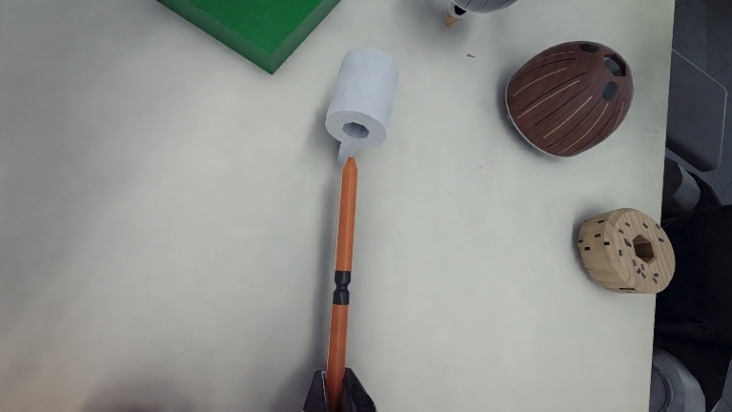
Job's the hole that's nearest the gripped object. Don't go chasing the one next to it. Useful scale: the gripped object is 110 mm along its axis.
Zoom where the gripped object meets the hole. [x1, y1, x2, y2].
[300, 100, 430, 230]
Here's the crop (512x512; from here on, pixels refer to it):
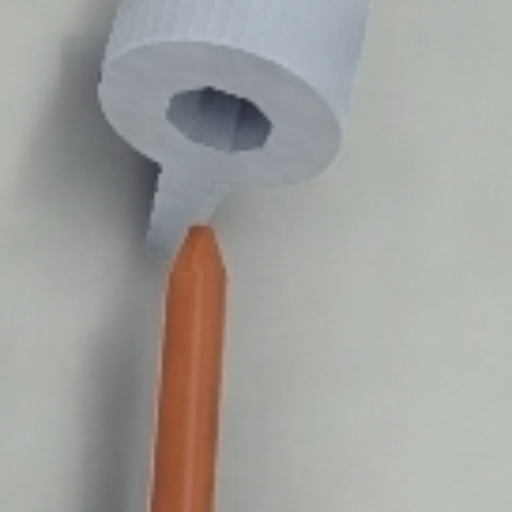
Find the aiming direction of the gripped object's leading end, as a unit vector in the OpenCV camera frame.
[0.06, -0.98, 0.20]
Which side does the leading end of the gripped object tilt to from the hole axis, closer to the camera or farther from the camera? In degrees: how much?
Closer, 6°
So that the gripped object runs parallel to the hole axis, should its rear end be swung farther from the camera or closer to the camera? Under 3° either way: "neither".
Closer
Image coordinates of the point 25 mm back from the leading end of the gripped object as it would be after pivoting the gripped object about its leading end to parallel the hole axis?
(150, 437)
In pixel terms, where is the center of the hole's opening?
(219, 121)
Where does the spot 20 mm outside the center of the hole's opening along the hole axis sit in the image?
(179, 284)
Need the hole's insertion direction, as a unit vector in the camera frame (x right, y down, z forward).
[0.20, -0.93, 0.32]
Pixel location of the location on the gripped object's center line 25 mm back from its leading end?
(184, 448)
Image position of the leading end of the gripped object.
(201, 228)
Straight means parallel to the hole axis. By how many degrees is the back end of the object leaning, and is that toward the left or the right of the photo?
9°, toward the right.
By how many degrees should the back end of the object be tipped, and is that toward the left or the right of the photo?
9°, toward the left.
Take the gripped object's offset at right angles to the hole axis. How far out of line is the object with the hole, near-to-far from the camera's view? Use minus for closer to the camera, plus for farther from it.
+6.3 mm
